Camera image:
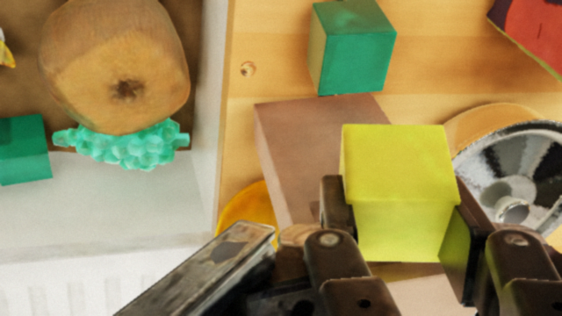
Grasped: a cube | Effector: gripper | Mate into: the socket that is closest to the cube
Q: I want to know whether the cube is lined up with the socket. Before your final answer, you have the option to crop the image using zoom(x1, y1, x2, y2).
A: zoom(230, 6, 540, 316)
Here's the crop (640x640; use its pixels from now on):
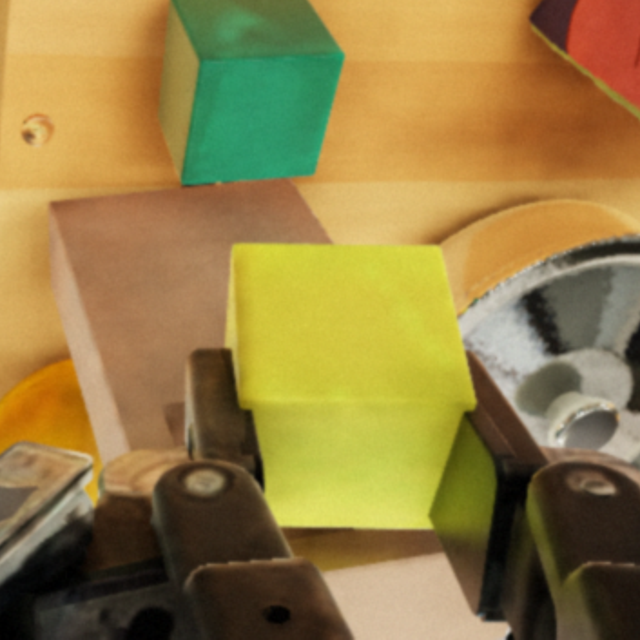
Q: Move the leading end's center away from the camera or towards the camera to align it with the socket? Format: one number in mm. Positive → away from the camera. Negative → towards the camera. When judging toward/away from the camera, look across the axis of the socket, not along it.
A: 5.1
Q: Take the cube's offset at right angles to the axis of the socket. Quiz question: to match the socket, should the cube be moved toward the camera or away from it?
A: Away from it
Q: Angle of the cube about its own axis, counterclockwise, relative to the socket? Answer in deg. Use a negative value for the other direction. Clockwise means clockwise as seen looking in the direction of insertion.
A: -14
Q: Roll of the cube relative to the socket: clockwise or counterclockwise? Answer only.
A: Clockwise
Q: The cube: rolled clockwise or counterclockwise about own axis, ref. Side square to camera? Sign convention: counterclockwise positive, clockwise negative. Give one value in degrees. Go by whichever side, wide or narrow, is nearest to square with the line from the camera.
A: 13
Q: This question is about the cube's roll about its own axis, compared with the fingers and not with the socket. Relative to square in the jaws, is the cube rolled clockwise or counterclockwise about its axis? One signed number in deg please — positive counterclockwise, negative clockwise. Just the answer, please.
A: -1
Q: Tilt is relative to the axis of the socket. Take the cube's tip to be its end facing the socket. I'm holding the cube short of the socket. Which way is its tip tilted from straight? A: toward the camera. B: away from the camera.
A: B
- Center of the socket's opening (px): (288, 457)
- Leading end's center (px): (322, 447)
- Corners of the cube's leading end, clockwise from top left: (222, 373), (407, 376), (435, 531), (227, 527)
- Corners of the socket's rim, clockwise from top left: (159, 404), (350, 378), (432, 517), (213, 551)
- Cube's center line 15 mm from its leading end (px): (334, 385)
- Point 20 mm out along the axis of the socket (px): (300, 360)
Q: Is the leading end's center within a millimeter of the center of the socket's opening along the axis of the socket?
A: No
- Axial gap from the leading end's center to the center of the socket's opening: 7.8 mm
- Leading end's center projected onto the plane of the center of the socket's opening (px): (316, 484)
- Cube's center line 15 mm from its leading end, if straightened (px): (333, 371)
